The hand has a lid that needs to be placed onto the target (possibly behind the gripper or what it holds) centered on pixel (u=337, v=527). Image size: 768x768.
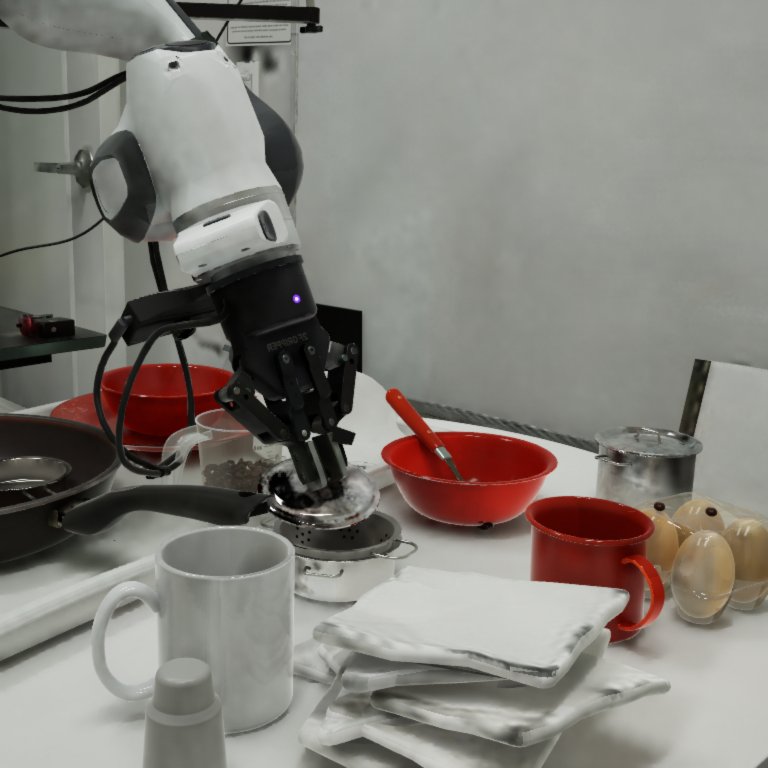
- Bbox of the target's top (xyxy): [272, 505, 401, 551]
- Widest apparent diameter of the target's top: 129 px
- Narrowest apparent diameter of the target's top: 46 px
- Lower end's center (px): (318, 491)
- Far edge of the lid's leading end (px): (321, 457)
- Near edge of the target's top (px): (337, 551)
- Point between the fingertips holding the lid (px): (328, 482)
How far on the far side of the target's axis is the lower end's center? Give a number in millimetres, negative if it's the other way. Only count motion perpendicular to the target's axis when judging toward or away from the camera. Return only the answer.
18.7
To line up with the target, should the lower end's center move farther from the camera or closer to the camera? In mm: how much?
Closer, 18.7 mm
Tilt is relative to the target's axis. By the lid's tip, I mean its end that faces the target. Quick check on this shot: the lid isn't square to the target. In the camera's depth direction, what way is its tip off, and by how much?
Away from the camera, 16.8°
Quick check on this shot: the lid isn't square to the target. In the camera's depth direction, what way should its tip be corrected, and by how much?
Toward the camera, 16.8°
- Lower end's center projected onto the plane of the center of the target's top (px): (318, 518)
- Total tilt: 17.2°
